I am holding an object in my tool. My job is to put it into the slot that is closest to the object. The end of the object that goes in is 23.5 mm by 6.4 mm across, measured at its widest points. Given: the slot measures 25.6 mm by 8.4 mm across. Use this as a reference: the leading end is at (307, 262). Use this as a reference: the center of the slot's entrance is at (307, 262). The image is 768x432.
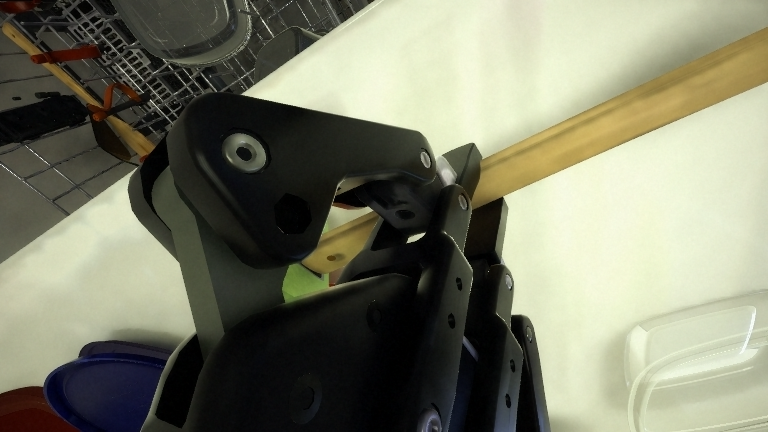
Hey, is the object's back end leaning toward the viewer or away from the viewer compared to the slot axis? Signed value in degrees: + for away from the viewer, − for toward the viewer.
-6.4

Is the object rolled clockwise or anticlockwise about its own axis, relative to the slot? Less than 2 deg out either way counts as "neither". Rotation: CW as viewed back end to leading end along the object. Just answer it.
neither

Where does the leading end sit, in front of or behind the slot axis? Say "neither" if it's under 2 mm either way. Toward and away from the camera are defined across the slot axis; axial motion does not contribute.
in front

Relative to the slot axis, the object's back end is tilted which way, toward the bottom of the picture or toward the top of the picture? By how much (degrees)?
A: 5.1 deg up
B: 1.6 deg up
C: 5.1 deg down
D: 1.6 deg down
D

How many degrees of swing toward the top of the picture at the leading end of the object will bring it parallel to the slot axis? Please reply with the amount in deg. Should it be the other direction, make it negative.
-1.6
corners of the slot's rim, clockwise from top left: (291, 244), (321, 267), (321, 279), (290, 257)
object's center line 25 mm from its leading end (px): (345, 245)
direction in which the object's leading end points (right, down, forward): [-0.84, 0.40, 0.36]
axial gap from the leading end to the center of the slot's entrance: 4.4 mm
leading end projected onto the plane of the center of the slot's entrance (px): (301, 265)
